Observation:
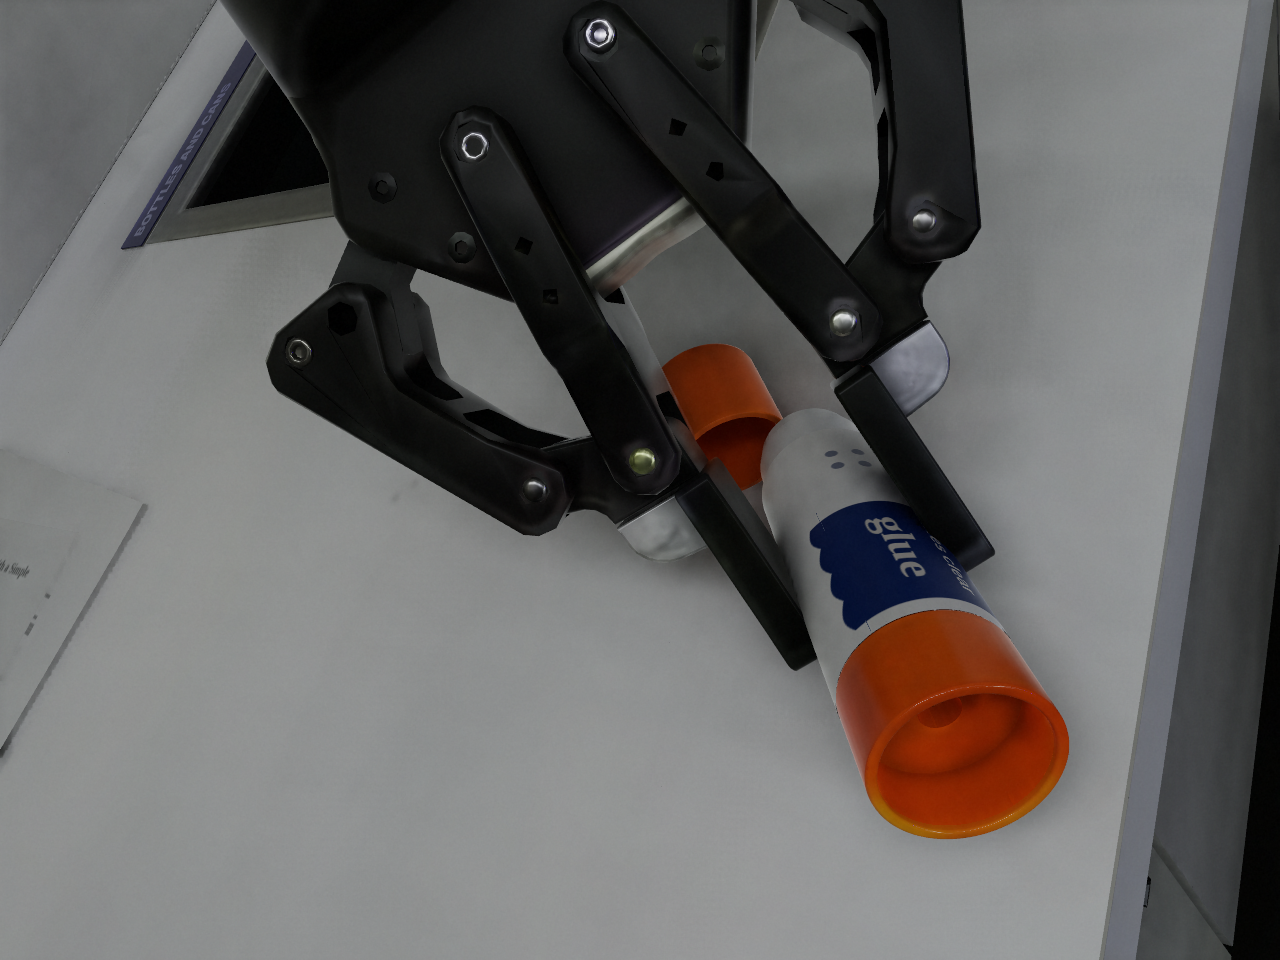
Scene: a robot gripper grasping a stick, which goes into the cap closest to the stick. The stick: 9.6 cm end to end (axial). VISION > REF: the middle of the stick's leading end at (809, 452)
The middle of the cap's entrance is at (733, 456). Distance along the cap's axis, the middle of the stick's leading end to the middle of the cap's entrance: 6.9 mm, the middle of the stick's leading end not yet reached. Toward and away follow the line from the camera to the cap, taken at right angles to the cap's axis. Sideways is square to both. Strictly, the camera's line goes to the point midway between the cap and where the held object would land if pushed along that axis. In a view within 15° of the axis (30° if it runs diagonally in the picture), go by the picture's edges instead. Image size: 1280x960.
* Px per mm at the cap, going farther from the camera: 2.7
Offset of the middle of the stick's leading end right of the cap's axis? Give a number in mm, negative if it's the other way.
+15
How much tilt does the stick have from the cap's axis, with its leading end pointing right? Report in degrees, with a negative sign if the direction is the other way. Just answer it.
+2
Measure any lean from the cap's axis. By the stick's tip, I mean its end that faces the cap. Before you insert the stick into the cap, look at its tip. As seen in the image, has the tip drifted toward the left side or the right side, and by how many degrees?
The right side, 2 degrees
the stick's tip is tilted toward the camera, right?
no
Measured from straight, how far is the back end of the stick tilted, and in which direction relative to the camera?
25°, toward the camera
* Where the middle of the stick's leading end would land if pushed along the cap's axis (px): (797, 430)
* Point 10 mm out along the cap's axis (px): (748, 489)
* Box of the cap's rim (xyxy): [681, 417, 784, 492]
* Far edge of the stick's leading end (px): (826, 490)
